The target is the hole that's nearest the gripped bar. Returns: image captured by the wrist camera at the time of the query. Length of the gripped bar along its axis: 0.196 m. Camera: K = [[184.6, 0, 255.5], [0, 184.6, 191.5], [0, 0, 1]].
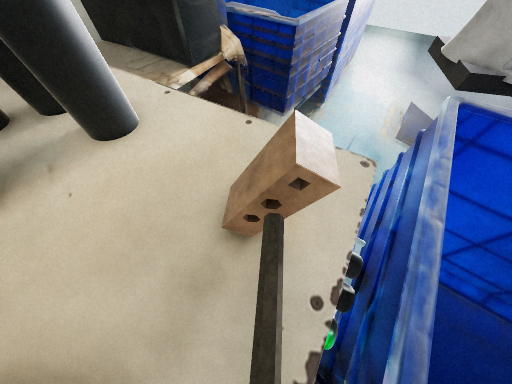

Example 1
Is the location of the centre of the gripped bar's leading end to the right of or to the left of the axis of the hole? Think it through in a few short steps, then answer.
Leading end at (274,217), hole at (271,204)
Gap along the axis ≈ 12.5 mm
Pushed straight in, it lands at (275,196)
Its miss has a component of 3.5 px right
Scale that way ≈ 1.78 px/mm
Offset = 3.5 / 1.78 = 2.0 mm
So: Right
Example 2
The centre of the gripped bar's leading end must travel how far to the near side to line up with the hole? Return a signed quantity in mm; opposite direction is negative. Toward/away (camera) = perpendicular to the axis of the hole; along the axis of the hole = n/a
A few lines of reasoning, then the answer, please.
Leading end at (274,217), hole at (271,204)
Gap along the axis ≈ 12.5 mm
Pushed straight in, it lands at (275,196)
Its miss has a component of 7.7 px to the near side
Scale that way ≈ 0.94 px/mm
Offset = 7.7 / 0.94 = 8.2 mm
So: -8.2
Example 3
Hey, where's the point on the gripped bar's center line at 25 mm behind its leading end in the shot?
(271,269)
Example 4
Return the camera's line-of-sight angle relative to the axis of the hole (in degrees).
59
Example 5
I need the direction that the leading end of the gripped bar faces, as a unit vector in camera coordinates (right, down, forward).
[0.10, -0.81, 0.57]
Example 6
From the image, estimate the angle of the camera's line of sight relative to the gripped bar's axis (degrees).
62
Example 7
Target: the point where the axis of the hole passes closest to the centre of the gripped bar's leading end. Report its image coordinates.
(269,223)
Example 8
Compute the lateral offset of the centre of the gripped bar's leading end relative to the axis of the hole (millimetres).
8.4
